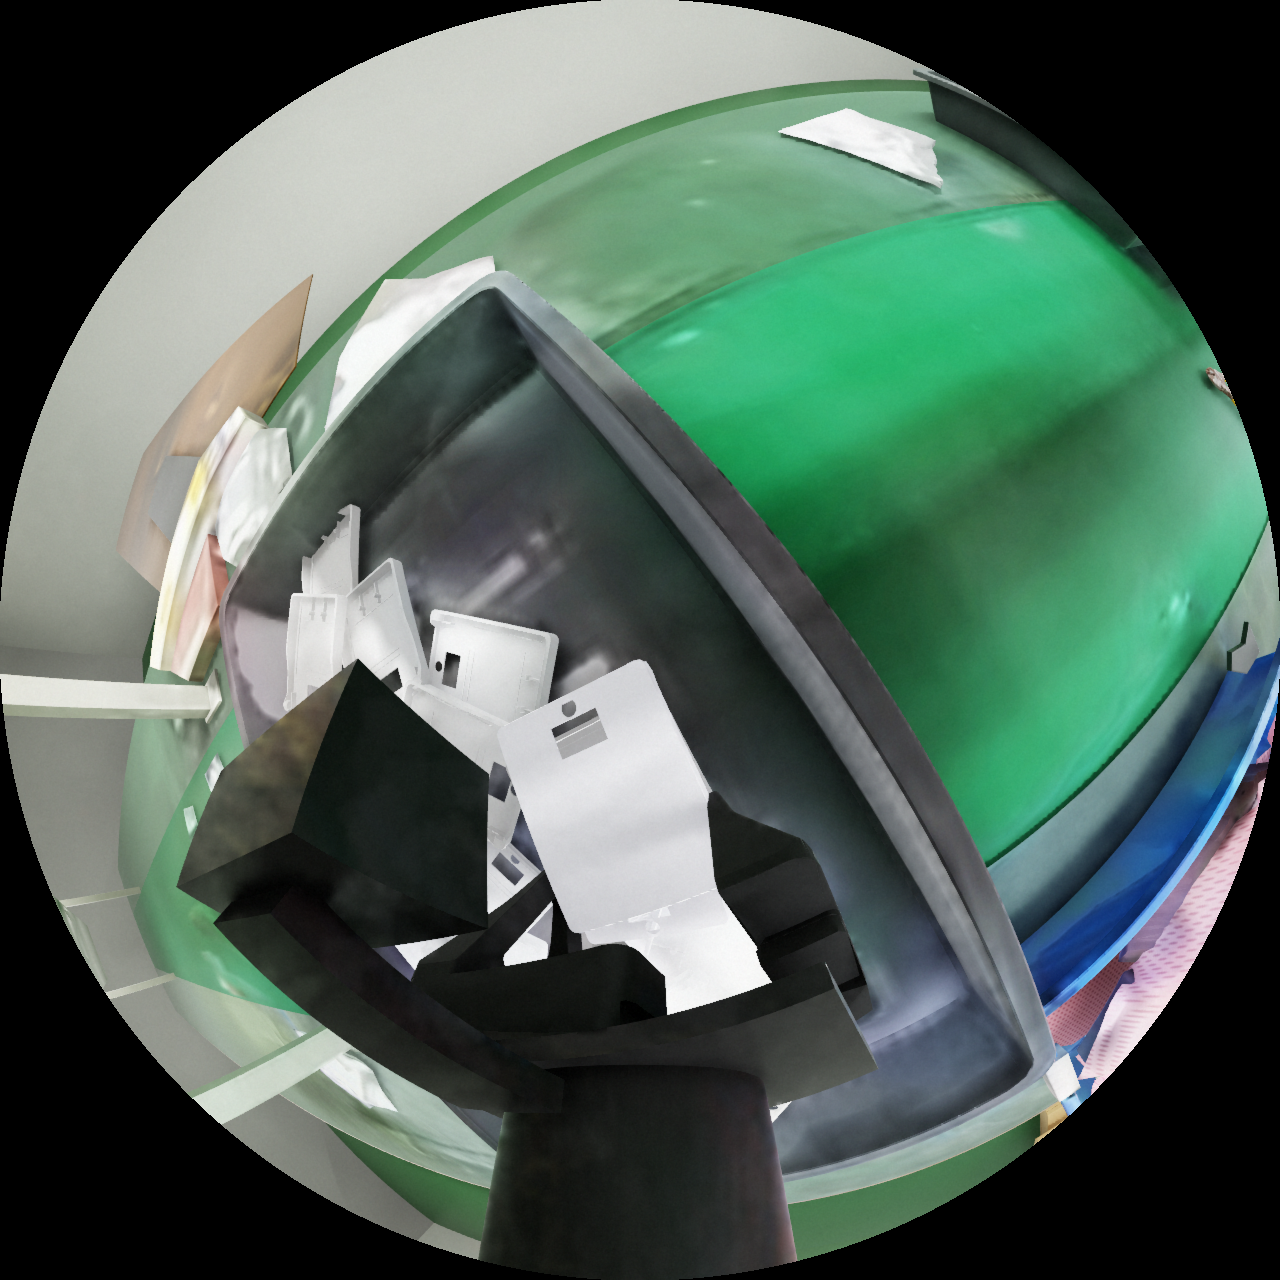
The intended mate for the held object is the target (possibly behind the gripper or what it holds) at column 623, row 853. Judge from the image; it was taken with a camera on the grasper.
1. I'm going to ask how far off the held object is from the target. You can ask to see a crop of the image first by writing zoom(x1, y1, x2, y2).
zoom(400, 410, 1040, 1050)
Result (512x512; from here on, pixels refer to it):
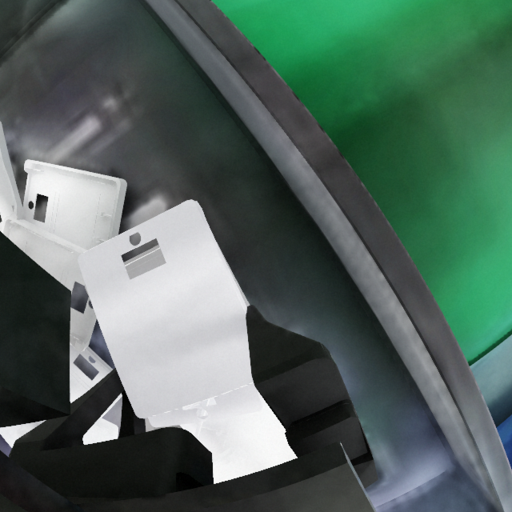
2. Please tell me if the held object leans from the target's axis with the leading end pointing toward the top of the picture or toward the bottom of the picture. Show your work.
Leading end at (171, 312)
10 mm back along its center line: (164, 313)
If it were straight, that would be at (164, 318)
The difference has a component of 4.3 px toward the top of the picture
At about 2.11 px/mm, that's 4.3 / 2.11 = 2.0 mm
Its back end leans asin(2.0 / 10) = 12° that way, so its leading end points toward the bottom of the picture
Answer: down
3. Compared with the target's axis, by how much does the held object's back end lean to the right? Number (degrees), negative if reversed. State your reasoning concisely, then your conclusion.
Leading end at (171, 312)
10 mm back along its center line: (164, 313)
If it were straight, that would be at (164, 318)
The difference has a component of 0.2 px to the right
At about 2.12 px/mm, that's 0.2 / 2.12 = 0.1 mm
Its back end leans asin(0.1 / 10) = 1° that way, so its leading end points to the left
Answer: 1
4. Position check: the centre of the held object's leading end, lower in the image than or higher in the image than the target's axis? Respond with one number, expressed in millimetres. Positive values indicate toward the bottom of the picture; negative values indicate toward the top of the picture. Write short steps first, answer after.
Leading end at (171, 312), target at (178, 354)
Gap along the axis ≈ 13.4 mm
Pushed straight on, it lands at (180, 305)
Its miss has a component of 49.0 px toward the top of the picture
Scale that way ≈ 1.79 px/mm
Offset = 49.0 / 1.79 = 27.4 mm
Answer: -27.4
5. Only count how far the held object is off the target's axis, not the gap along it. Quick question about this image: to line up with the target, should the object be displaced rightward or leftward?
It should be displaced leftward.
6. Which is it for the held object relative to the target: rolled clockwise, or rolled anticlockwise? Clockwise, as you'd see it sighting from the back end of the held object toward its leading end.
anticlockwise
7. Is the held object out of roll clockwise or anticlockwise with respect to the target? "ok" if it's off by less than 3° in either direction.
anticlockwise
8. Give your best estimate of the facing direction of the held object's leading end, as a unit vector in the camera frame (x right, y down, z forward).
[0.26, 0.28, 0.92]
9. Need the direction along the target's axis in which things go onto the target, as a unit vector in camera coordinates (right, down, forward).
[0.28, 0.08, 0.96]
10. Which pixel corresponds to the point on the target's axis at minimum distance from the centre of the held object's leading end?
(170, 364)
